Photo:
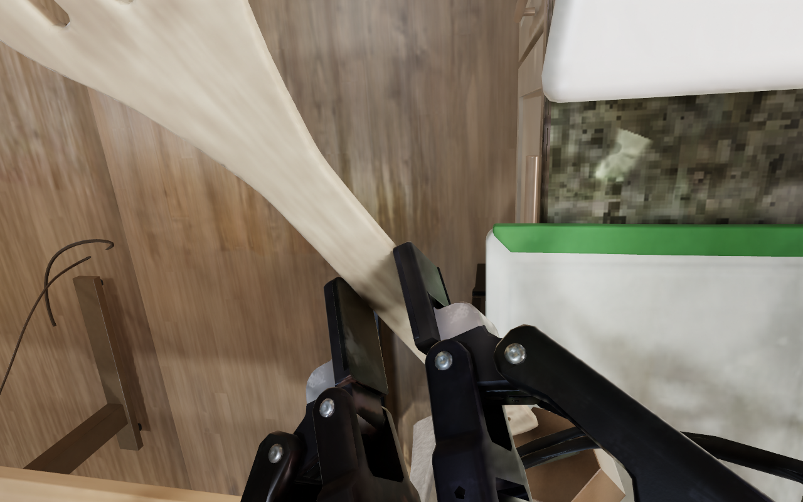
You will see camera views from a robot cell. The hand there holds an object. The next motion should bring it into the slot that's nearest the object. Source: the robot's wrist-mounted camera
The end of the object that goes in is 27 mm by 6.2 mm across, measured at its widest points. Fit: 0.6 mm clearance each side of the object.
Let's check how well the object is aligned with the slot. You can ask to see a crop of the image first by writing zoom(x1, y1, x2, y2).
zoom(420, 292, 630, 502)
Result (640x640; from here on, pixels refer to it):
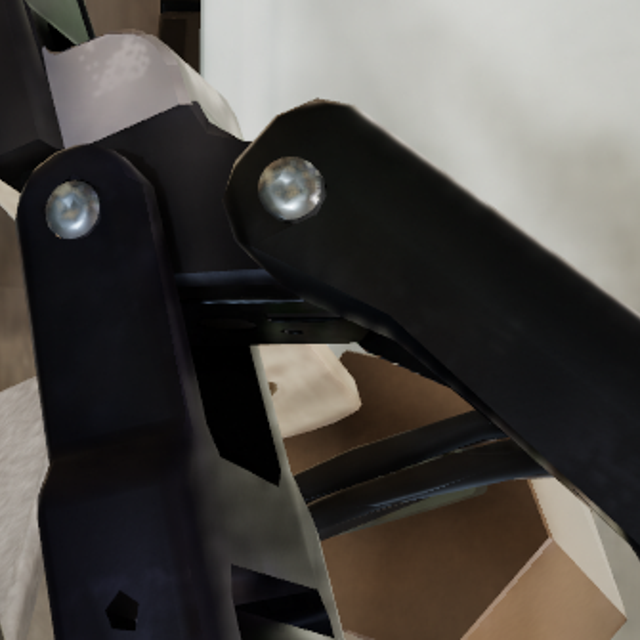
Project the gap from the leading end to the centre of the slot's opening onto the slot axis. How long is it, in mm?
2.1 mm
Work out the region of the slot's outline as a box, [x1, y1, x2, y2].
[306, 450, 475, 534]
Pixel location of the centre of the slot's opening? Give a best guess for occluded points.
(389, 493)
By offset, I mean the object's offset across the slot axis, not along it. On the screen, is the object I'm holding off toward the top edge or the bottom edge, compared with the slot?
top
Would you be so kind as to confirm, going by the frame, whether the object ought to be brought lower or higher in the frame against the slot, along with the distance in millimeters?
Lower, 14.3 mm
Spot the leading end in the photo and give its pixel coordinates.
(290, 421)
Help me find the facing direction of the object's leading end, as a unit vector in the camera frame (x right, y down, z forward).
[0.49, 0.62, 0.61]
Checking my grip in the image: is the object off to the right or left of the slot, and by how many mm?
Left, 13.9 mm
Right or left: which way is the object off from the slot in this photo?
It's off to the left.
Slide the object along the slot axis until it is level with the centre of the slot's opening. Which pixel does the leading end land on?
(295, 425)
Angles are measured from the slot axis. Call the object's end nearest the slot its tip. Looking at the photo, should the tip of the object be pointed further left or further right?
It should be pointed further right.
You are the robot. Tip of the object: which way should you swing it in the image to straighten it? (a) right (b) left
a
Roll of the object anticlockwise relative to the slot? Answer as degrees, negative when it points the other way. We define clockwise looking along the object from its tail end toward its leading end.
-1
